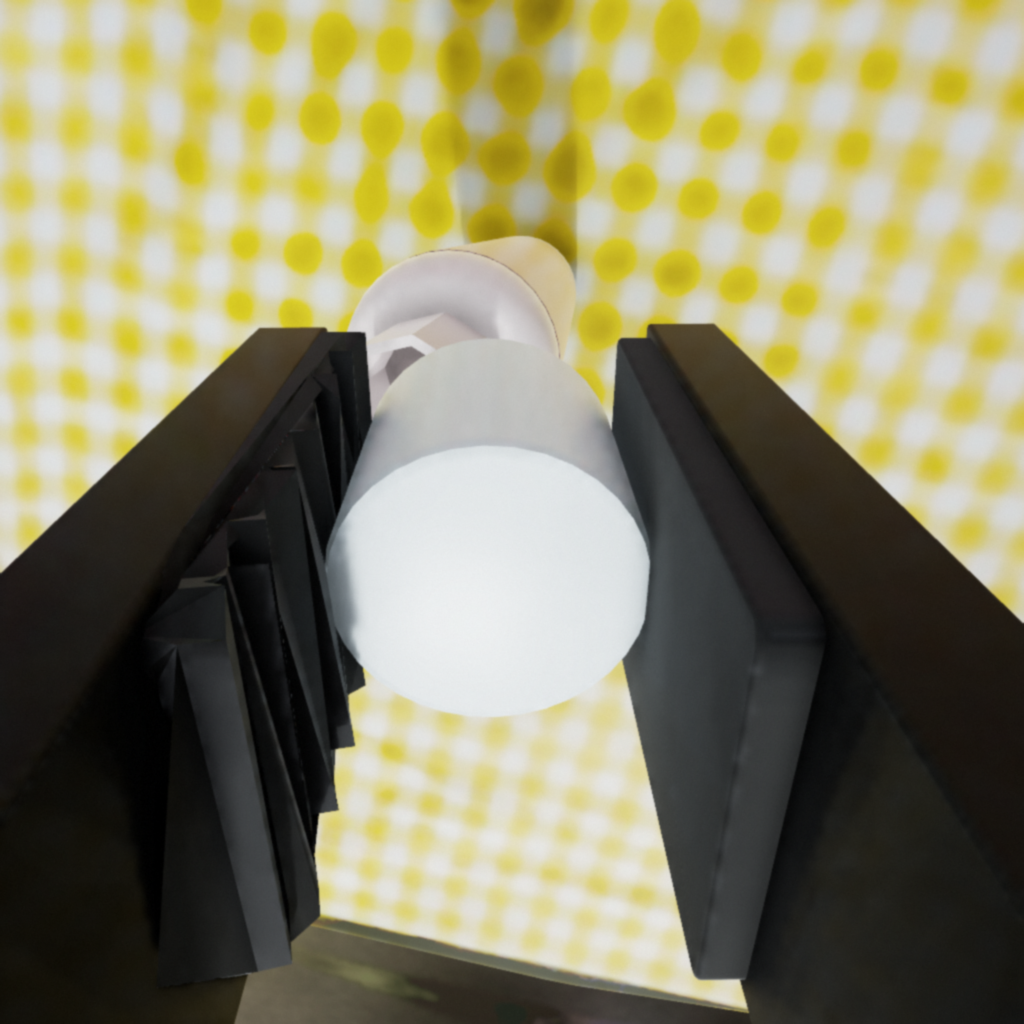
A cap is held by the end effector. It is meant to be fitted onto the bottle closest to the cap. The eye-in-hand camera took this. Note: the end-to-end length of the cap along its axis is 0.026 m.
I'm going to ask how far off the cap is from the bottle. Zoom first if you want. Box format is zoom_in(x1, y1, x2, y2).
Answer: zoom_in(200, 140, 800, 740)
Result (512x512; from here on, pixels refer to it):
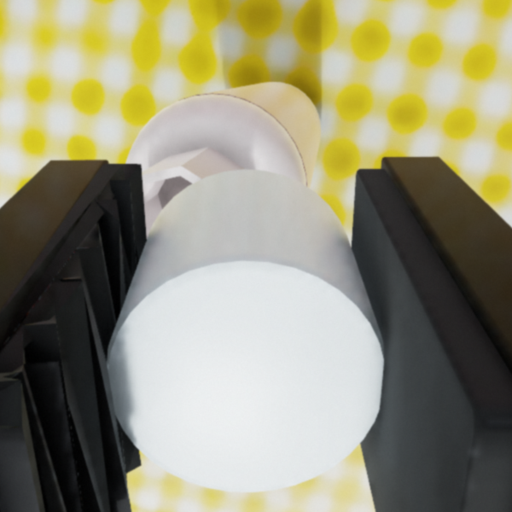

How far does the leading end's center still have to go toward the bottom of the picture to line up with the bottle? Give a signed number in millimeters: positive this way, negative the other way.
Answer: 1.3

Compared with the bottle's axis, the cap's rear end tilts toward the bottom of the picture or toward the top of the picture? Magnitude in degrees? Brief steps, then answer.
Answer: Leading end at [248, 270]
20 mm back along its center line: [247, 355]
If it were straight, that would be at [219, 332]
The difference has a component of 22.4 px toward the bottom of the picture
At about 9.4 px/mm, that's 22.4 / 9.4 = 2.4 mm
Its rear end leans asin(2.4 / 20) = 7° that way, so its leading end points toward the top of the picture
Answer: Down, 7 deg

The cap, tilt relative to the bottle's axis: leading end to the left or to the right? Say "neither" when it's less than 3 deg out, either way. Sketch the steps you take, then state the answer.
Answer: Leading end at [248, 270]
20 mm back along its center line: [247, 355]
If it were straight, that would be at [219, 332]
The difference has a component of 27.3 px to the right
At about 10.16 px/mm, that's 27.3 / 10.16 = 2.7 mm
Its rear end leans asin(2.7 / 20) = 8° that way, so its leading end points to the left
Answer: Left

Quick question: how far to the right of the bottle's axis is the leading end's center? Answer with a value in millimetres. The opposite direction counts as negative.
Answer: 15.0

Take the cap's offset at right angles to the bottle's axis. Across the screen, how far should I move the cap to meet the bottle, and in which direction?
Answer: 15.0 mm to the left

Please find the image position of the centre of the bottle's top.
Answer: [173, 232]

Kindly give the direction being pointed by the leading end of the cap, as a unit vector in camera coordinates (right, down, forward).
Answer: [-0.02, -0.48, 0.88]

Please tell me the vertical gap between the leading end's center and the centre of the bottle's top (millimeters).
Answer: 22.2 mm

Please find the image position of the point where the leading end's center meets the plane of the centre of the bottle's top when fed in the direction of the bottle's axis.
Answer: [268, 227]
